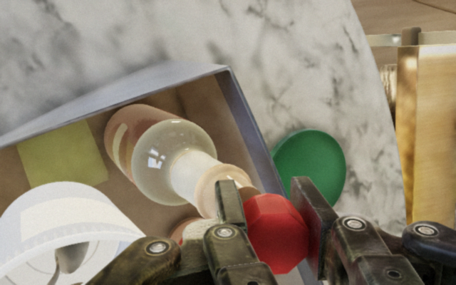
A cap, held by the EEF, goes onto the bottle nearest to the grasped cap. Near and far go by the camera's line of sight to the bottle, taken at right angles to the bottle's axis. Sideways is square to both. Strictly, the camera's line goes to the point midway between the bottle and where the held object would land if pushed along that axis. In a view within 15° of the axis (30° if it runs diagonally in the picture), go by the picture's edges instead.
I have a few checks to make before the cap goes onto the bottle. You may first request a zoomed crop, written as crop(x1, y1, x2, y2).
crop(190, 160, 310, 280)
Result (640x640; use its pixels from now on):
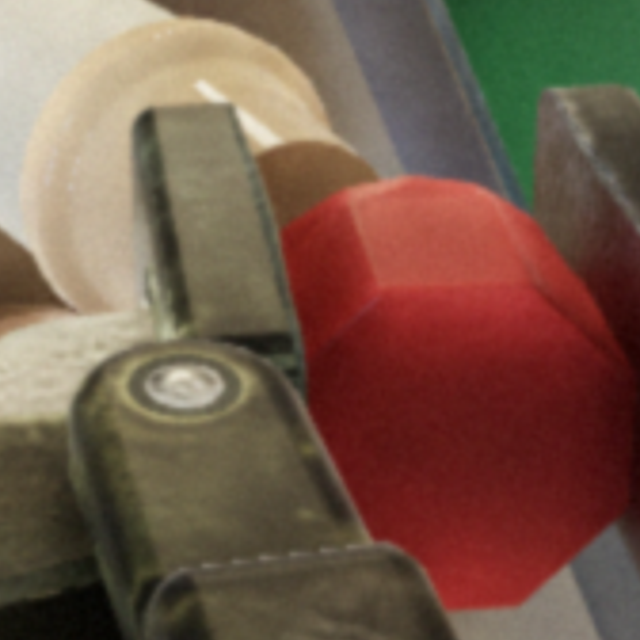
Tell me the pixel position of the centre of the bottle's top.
[295, 257]
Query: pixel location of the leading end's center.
[405, 337]
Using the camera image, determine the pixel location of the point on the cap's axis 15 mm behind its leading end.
[451, 456]
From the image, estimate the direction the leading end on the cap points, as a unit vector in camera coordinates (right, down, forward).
[-0.11, -0.32, 0.94]
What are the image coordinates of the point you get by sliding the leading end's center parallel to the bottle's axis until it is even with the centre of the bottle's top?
[294, 264]
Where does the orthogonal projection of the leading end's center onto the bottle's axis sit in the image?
[405, 329]
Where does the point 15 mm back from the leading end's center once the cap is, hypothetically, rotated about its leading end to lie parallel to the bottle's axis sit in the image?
[527, 417]
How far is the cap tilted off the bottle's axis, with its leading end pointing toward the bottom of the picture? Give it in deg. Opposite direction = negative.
-18
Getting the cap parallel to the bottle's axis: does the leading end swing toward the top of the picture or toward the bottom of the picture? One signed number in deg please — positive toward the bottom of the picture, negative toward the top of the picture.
18
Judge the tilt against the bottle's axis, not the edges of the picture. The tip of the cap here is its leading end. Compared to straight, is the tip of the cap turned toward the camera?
No
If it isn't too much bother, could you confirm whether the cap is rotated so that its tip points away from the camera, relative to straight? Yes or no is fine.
Yes
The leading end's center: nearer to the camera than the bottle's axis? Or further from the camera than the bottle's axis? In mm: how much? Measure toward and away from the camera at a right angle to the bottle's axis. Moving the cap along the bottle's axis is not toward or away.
0 mm
